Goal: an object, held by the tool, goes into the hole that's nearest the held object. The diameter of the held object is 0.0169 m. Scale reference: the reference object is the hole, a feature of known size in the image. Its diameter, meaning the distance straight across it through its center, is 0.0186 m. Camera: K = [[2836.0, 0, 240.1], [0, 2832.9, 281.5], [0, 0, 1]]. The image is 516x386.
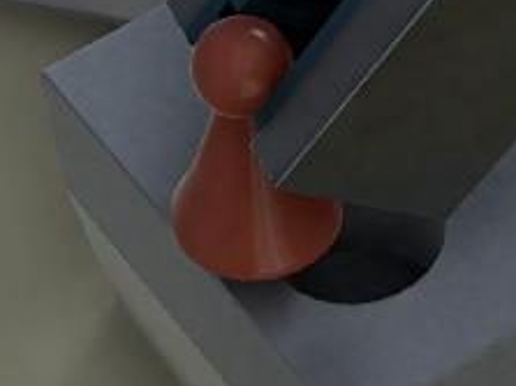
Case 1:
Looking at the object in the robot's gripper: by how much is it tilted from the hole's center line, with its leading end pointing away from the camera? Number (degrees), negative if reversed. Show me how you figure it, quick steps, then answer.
Leading end at (257, 221)
20 mm back along its center line: (243, 78)
If it were straight, that would be at (238, 91)
The difference has a component of 13.6 px away from the camera
At about 8.07 px/mm, that's 13.6 / 8.07 = 1.7 mm
Its back end leans asin(1.7 / 20) = 5° that way, so its leading end points toward the camera
So: -5
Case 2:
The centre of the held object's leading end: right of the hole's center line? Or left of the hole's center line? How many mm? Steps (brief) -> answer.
Leading end at (257, 221), hole at (353, 229)
Gap along the axis ≈ 4.5 mm
Pushed straight in, it lands at (261, 248)
Its miss has a component of 93.4 px left
Scale that way ≈ 9.9 px/mm
Offset = 93.4 / 9.9 = 9.4 mm
So: Left, 9.4 mm
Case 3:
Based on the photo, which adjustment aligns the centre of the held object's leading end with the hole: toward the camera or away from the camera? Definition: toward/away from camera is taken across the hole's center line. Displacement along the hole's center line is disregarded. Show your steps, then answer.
Leading end at (257, 221), hole at (353, 229)
Gap along the axis ≈ 4.5 mm
Pushed straight in, it lands at (261, 248)
Its miss has a component of 7.6 px toward the camera
Scale that way ≈ 7.86 px/mm
Offset = 7.6 / 7.86 = 1.0 mm
So: Away
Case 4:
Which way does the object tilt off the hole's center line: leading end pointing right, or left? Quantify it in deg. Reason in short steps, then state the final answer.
Leading end at (257, 221)
20 mm back along its center line: (243, 78)
If it were straight, that would be at (238, 91)
The difference has a component of 5.7 px right
At about 10.61 px/mm, that's 5.7 / 10.61 = 0.5 mm
Its back end leans asin(0.5 / 20) = 1° that way, so its leading end points left
So: Left, 1°
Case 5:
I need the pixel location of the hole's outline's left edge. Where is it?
(261, 240)
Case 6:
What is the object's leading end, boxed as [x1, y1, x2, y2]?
[173, 159, 341, 284]
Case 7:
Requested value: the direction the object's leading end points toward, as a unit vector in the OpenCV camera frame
[0.07, 0.66, 0.75]
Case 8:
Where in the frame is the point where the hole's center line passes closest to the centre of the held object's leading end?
(350, 201)
